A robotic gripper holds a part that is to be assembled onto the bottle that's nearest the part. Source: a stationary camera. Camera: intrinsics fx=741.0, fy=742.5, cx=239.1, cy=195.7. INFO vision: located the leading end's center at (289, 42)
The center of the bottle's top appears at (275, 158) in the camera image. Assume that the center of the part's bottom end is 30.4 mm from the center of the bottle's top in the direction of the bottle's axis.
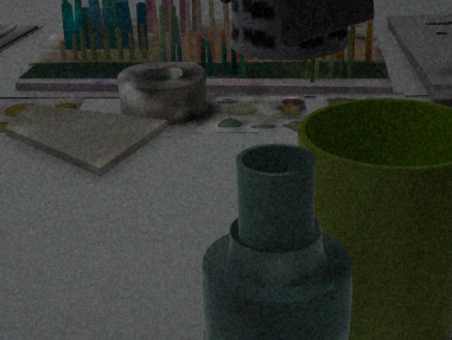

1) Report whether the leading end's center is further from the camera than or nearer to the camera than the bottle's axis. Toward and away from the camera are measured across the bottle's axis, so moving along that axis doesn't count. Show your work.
Leading end at (289, 42), bottle at (275, 158)
Gap along the axis ≈ 30.4 mm
Pushed straight on, it lands at (289, 163)
Its miss has a component of 4.4 px nearer to the camera
Scale that way ≈ 1.63 px/mm
Offset = 4.4 / 1.63 = 2.7 mm
Answer: Nearer
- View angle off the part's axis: 74°
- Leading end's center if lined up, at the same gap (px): (274, 39)
